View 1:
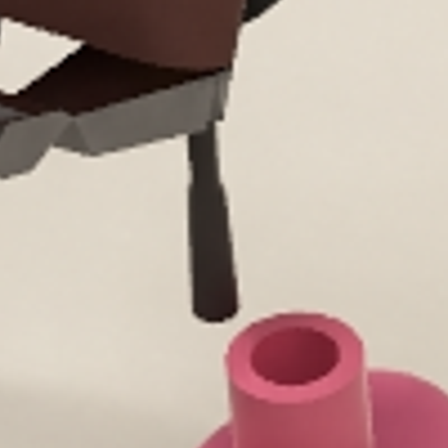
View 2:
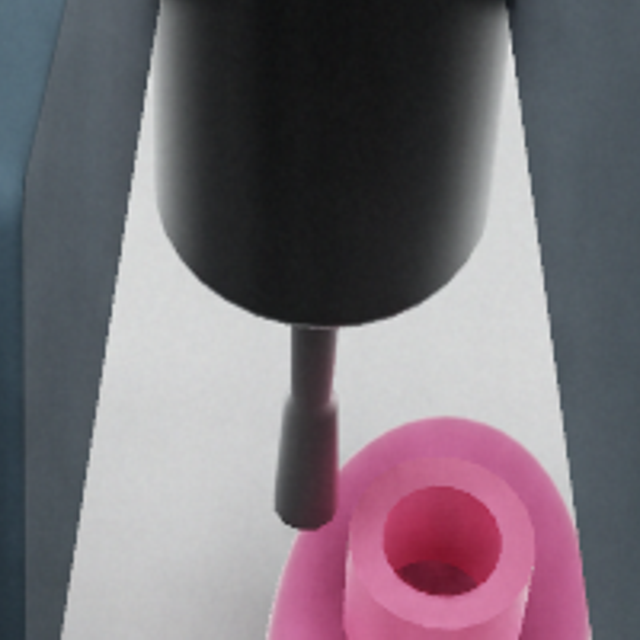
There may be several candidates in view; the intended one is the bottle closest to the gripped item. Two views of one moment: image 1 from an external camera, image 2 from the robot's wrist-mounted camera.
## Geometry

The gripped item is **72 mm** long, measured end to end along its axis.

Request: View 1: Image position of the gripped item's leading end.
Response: (215, 307)
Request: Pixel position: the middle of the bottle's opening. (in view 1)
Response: (294, 356)
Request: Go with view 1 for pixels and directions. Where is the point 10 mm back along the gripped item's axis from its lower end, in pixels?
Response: (207, 209)
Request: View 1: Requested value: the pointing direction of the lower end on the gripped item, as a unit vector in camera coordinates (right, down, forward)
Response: [0.08, 0.79, 0.61]
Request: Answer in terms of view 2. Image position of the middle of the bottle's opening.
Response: (441, 540)
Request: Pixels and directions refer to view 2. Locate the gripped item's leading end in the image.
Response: (305, 500)
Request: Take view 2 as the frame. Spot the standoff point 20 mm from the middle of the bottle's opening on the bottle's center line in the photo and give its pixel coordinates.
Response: (464, 377)
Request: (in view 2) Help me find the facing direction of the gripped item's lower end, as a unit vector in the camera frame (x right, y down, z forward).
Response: [0.01, 0.64, 0.77]
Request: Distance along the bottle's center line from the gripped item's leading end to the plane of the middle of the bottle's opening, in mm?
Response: 1 mm
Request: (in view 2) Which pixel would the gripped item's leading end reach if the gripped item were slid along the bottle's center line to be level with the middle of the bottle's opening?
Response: (305, 507)
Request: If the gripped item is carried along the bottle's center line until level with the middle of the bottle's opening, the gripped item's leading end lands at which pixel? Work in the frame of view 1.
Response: (216, 315)
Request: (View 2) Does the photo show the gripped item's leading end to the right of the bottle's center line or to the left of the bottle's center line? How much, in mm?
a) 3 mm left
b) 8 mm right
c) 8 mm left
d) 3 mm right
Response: c
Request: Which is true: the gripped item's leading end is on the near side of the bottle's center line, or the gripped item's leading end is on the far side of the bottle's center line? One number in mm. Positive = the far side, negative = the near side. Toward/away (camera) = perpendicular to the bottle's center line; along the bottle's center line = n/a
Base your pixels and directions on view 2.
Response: 1
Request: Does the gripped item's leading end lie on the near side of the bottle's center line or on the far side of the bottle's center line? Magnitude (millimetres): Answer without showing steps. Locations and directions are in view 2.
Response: 1 mm to the far side
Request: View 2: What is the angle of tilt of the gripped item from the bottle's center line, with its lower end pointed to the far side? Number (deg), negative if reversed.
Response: -1.2
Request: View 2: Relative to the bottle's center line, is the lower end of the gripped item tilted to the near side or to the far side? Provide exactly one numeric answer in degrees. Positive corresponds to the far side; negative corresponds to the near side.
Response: -1.2
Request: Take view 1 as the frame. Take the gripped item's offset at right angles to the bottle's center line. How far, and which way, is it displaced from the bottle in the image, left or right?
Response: 6 mm left
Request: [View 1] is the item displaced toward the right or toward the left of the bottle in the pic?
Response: toward the left
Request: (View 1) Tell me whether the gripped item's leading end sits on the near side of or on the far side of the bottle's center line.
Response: Far side
